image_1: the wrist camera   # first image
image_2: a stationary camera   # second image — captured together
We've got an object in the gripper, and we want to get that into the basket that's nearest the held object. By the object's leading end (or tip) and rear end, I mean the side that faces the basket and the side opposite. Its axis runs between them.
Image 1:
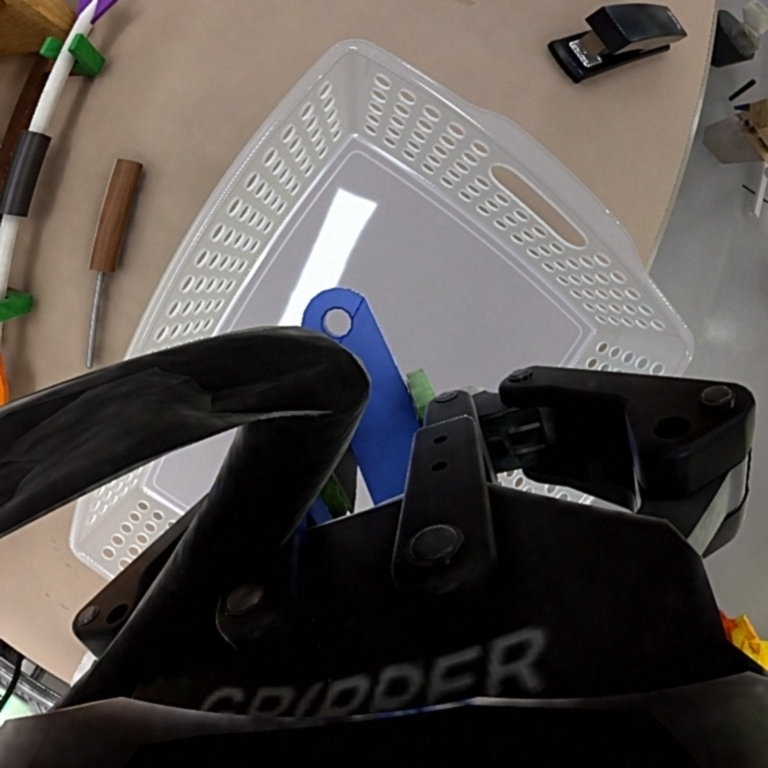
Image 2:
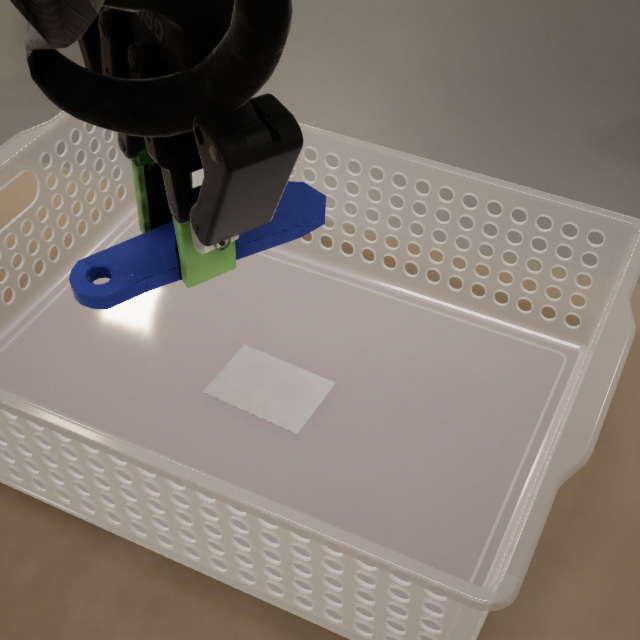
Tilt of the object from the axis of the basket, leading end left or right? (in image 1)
Right
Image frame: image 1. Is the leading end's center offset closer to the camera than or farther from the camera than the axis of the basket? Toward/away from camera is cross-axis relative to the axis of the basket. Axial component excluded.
Closer
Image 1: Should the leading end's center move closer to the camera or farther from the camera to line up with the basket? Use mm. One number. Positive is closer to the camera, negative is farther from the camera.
-19.1
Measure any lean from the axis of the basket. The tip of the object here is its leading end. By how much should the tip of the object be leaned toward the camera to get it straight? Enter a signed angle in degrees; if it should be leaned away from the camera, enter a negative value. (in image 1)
2°
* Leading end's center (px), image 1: (382, 433)
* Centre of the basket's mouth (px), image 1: (359, 476)
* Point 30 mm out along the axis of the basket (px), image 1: (361, 519)
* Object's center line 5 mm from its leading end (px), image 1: (382, 438)
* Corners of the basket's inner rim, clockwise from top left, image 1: (350, 46), (689, 348), (373, 693), (74, 549)
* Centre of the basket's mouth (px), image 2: (255, 266)
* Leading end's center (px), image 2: (204, 250)
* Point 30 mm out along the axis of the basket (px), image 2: (253, 207)
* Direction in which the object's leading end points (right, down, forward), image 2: [-0.01, 0.67, 0.74]
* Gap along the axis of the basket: 3.6 mm
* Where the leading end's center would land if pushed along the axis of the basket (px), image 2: (205, 257)
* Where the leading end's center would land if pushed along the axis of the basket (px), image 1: (381, 430)
